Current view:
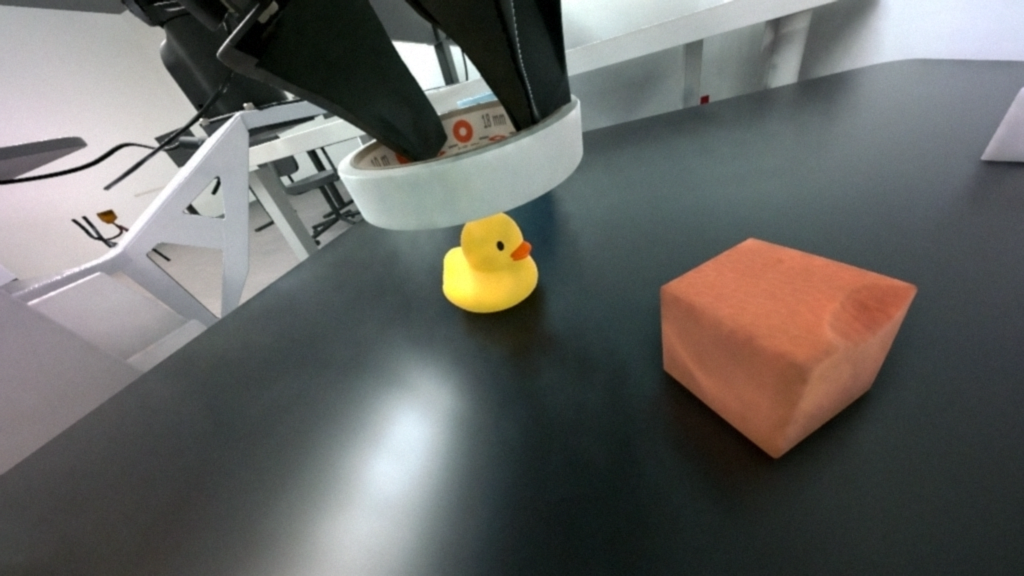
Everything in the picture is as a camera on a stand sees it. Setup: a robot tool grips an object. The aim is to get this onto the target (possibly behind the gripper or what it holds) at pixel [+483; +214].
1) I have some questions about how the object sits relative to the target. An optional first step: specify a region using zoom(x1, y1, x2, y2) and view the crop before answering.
zoom(350, 20, 650, 320)
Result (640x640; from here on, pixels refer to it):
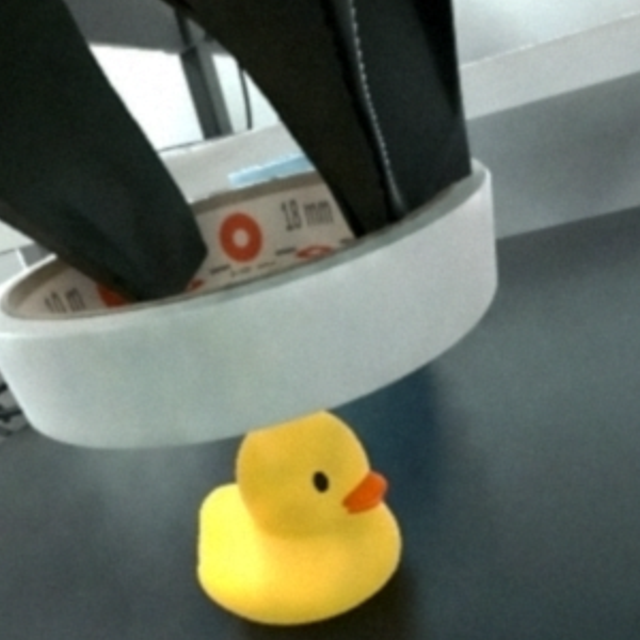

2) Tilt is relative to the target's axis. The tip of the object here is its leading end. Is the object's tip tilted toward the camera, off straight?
No.

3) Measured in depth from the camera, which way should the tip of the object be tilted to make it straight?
Toward the camera

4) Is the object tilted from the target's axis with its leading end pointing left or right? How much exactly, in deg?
Left, 0.9°

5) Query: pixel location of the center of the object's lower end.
(258, 328)

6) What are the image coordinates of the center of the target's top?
(284, 415)

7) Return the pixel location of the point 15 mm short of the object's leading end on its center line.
(233, 245)

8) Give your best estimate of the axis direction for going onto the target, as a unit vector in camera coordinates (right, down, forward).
[0.25, 0.80, 0.54]

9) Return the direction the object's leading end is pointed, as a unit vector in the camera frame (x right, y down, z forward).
[0.21, 0.75, 0.63]

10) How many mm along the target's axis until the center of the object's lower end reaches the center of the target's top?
17 mm

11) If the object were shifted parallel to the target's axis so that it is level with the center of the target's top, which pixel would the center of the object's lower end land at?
(286, 414)
